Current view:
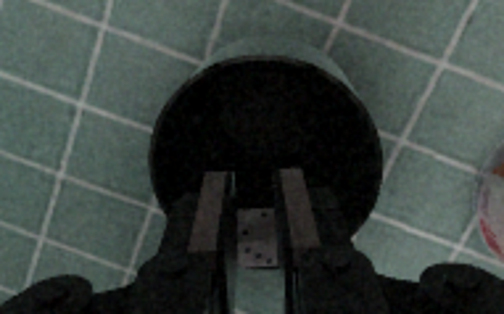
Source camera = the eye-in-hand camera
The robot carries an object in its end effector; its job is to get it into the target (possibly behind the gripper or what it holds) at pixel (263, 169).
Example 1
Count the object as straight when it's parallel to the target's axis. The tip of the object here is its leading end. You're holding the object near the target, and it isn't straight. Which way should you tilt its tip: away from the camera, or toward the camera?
away
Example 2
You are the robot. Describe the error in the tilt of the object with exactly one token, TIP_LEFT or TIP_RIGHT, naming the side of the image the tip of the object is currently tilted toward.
TIP_LEFT
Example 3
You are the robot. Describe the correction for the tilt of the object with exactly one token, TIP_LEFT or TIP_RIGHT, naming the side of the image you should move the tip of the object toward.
TIP_RIGHT
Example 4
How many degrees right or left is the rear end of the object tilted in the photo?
7.4° right.
